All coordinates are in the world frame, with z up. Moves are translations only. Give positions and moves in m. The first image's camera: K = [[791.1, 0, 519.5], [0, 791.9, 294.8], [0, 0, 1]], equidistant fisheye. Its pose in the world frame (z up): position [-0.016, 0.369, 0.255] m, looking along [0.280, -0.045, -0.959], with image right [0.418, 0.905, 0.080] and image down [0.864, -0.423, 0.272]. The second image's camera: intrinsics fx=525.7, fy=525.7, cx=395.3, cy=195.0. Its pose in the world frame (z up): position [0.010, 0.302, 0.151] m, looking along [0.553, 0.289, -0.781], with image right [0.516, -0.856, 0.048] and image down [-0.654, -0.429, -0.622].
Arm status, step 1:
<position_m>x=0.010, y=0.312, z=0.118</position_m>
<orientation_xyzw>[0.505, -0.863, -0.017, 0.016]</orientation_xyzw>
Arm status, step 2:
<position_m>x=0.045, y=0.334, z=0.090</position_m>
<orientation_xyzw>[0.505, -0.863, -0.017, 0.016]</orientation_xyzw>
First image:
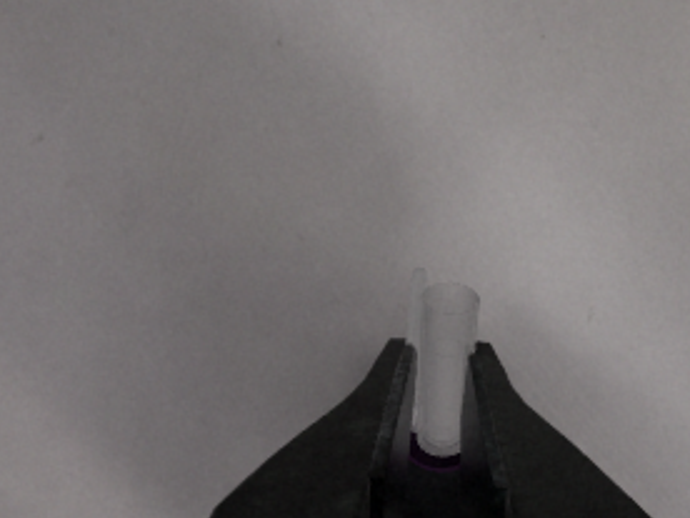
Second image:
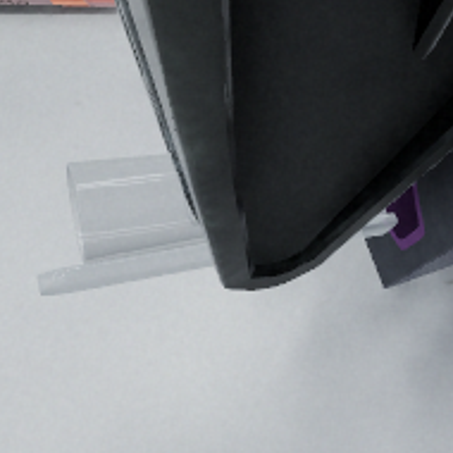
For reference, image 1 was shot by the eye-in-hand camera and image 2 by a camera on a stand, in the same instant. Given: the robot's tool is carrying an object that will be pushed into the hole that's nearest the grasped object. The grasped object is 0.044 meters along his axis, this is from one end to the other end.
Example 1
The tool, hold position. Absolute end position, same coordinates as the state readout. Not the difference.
x=0.045, y=0.334, z=0.090
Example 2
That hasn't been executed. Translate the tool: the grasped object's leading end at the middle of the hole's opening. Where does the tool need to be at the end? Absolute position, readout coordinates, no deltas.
x=0.047, y=0.333, z=0.090
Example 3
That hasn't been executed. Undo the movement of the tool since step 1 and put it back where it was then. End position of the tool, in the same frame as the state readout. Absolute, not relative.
x=0.010, y=0.312, z=0.118
